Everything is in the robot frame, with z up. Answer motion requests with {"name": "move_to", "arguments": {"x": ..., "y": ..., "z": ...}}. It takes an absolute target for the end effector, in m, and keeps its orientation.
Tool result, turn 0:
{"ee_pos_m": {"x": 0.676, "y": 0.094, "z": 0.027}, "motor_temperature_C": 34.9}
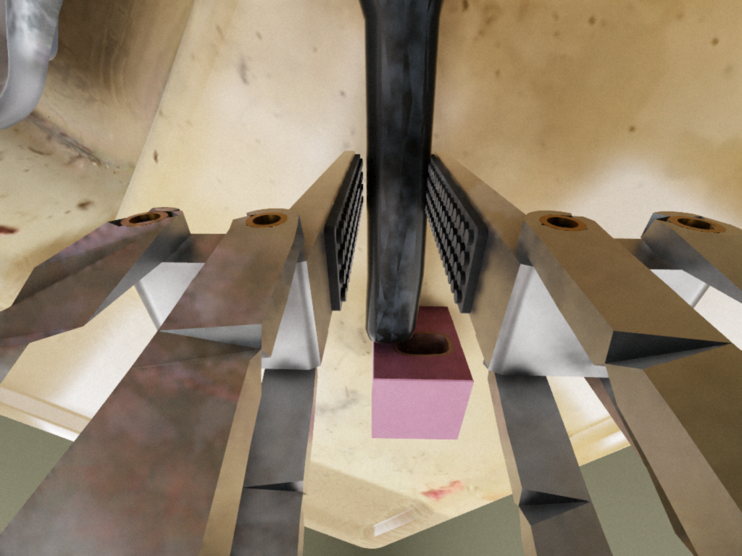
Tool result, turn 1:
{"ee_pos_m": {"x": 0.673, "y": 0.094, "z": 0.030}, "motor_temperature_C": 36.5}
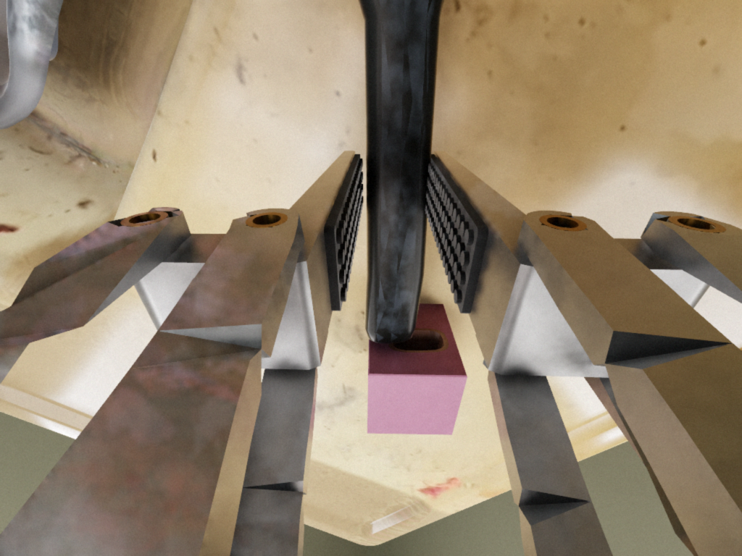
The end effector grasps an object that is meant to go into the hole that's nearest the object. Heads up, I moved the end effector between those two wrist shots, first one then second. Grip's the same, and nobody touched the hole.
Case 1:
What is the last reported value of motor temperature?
36.5 C
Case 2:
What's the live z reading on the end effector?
0.030
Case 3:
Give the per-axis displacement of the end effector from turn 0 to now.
{"x": -0.003, "y": 0.000, "z": 0.003}
